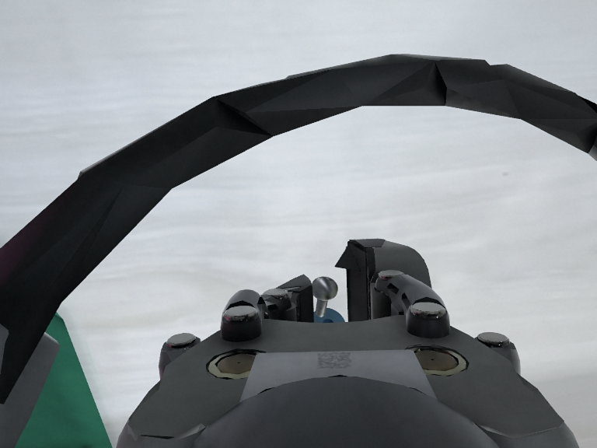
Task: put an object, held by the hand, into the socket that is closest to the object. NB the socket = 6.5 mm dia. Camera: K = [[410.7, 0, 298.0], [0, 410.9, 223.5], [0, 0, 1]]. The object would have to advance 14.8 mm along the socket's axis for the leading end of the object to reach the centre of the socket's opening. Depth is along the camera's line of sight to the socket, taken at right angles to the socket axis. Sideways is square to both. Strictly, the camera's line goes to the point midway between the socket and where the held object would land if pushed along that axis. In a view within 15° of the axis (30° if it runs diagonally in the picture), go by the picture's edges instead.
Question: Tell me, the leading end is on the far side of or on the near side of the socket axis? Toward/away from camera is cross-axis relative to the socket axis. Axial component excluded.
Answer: Near side
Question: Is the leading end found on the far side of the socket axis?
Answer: No
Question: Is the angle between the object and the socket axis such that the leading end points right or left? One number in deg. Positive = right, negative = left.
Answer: +11.8
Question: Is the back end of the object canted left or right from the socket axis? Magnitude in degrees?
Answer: Left, 11.8°
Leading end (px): [320, 313]
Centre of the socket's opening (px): [328, 324]
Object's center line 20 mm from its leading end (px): [324, 289]
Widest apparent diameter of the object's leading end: 10 px
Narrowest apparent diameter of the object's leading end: 9 px
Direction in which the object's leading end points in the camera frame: [-0.05, 0.68, 0.74]
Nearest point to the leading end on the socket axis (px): [338, 310]
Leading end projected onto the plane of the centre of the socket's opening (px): [311, 327]
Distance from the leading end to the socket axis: 10 mm
